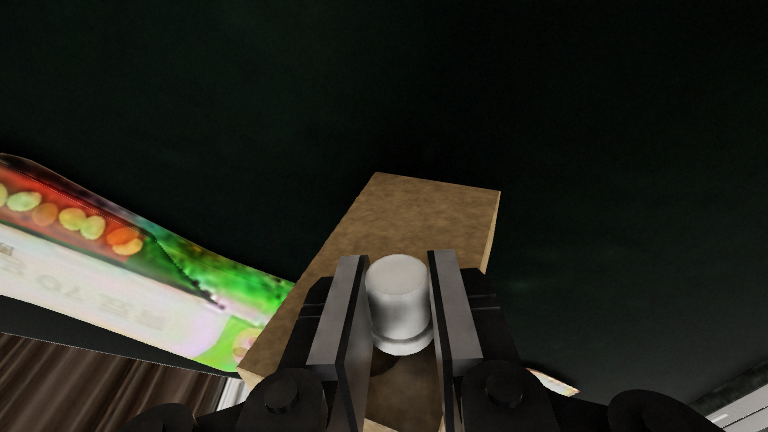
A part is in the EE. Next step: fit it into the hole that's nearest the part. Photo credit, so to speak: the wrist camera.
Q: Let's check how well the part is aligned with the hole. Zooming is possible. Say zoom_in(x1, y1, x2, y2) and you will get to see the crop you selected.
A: zoom_in(240, 182, 490, 432)
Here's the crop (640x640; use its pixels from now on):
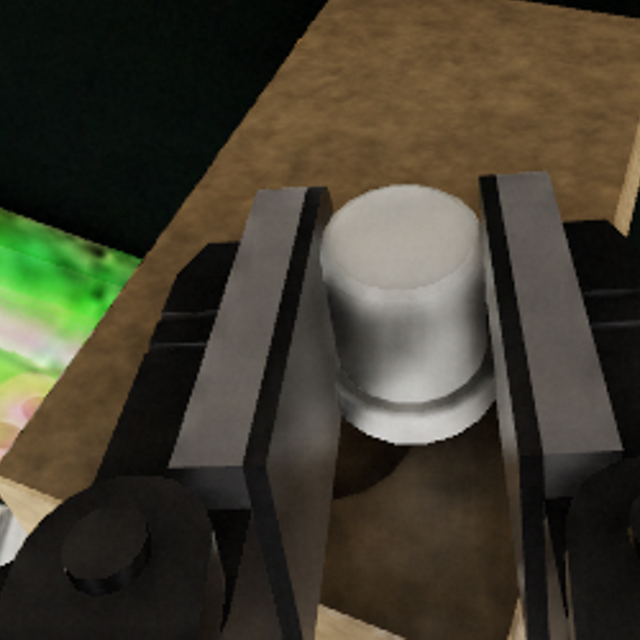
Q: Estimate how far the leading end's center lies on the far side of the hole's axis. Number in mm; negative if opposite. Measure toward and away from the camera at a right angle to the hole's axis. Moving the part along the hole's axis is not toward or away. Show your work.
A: Leading end at (413, 367), hole at (327, 407)
Gap along the axis ≈ 3.7 mm
Pushed straight in, it lands at (415, 386)
Its miss has a component of 7.2 px to the far side
Scale that way ≈ 8.5 px/mm
Offset = 7.2 / 8.5 = 0.8 mm
Answer: 0.8
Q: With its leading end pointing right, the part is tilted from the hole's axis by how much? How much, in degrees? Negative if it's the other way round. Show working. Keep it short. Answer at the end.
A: Leading end at (413, 367)
10 mm back along its center line: (407, 301)
If it were straight, that would be at (409, 308)
The difference has a component of 0.3 px left
At about 10.28 px/mm, that's 0.3 / 10.28 = 0.0 mm
Its back end leans asin(0.0 / 10) = 0° that way
Answer: 0
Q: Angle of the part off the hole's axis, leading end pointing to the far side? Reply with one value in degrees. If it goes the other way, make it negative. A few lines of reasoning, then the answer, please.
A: If it were straight, the part would be seen about 33° from end-on
It's seen about 38° from end-on
Its back end leans 38 - 33 = 5° to the far side, so its leading end points to the near side
Answer: -5
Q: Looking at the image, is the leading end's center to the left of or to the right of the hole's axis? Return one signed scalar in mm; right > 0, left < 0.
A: 9.5
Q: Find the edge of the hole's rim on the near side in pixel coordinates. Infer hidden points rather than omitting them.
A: (336, 500)
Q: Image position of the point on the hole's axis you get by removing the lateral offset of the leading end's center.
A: (323, 388)
